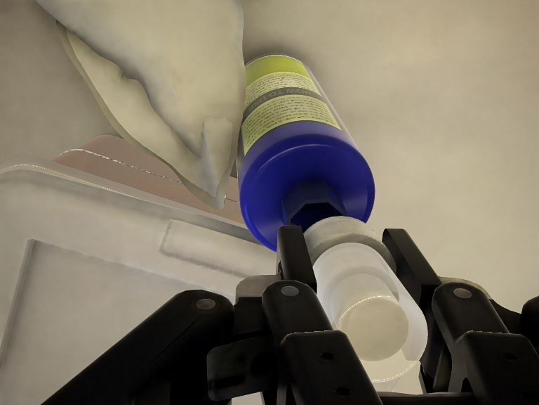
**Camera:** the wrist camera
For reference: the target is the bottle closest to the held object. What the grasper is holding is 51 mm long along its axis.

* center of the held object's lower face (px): (338, 260)
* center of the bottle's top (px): (317, 226)
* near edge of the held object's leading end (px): (323, 218)
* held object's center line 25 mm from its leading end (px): (355, 292)
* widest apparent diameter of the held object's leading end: 92 px
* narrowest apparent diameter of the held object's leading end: 85 px
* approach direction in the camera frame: [-0.09, -0.45, 0.89]
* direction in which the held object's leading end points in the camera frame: [-0.06, -0.24, 0.97]
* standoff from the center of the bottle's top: 22.5 mm
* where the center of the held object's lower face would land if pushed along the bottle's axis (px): (325, 224)
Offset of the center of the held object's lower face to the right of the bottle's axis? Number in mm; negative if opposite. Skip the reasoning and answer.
2.8
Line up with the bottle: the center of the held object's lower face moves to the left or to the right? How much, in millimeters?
2.8 mm left
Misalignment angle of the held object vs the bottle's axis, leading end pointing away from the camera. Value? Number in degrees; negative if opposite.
13
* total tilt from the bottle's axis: 13°
